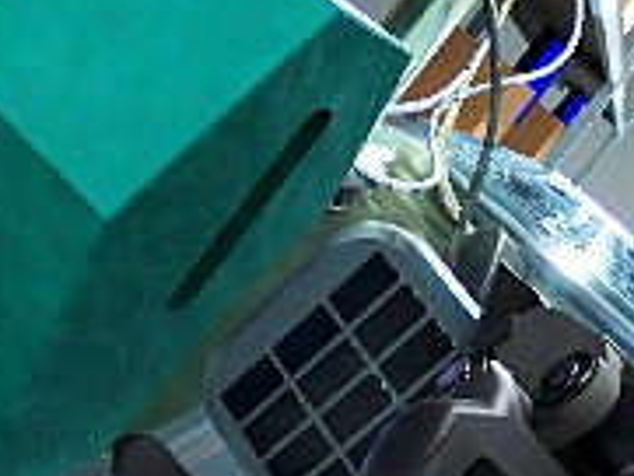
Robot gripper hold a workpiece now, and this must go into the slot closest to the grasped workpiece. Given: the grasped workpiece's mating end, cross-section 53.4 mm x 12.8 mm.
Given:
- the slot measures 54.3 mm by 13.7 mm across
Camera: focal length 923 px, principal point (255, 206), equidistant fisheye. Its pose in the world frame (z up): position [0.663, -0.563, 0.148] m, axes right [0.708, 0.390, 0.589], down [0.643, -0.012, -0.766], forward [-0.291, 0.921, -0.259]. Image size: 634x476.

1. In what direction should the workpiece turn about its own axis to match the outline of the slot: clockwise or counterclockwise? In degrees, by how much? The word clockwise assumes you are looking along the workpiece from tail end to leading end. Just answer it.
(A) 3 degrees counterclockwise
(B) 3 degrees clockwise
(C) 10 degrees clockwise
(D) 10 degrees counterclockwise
A
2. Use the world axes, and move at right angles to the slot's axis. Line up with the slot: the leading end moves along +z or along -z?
+z
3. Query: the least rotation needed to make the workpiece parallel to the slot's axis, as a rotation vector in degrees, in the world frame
[0, -6, 14]
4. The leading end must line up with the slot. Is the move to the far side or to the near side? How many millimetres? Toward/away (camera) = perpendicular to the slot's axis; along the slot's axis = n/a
Unclear from this view: somewhere between 3.0 mm to the far side and 13.0 mm to the far side. A closer look or another angle would help.
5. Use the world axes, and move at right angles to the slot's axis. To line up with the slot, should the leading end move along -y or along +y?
+y
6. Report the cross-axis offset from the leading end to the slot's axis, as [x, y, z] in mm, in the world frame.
[0.0, 6.6, 4.0]
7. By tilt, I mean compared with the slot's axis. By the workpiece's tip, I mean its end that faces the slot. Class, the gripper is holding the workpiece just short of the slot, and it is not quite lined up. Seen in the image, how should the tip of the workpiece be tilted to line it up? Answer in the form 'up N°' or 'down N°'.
down 10°
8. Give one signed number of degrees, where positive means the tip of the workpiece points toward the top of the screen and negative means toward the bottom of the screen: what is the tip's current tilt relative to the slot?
10
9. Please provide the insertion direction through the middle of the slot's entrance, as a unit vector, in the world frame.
[-1.00, 0.00, 0.00]
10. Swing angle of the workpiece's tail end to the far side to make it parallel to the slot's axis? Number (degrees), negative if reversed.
+12
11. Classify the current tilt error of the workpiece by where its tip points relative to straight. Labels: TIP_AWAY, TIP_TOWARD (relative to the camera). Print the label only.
TIP_AWAY
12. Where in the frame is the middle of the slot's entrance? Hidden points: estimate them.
(246, 215)
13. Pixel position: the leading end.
(284, 290)
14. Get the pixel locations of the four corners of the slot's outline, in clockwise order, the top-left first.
(316, 106), (338, 112), (186, 309), (155, 316)
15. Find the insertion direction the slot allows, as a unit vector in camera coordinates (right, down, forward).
[-0.71, -0.64, 0.29]
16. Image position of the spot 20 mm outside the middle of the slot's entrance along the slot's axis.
(317, 280)
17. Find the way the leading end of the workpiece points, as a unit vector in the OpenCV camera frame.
[-0.52, -0.71, 0.48]
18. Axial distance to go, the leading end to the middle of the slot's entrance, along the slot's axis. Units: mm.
17.6 mm
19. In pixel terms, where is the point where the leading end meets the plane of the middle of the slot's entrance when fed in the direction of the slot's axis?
(220, 231)
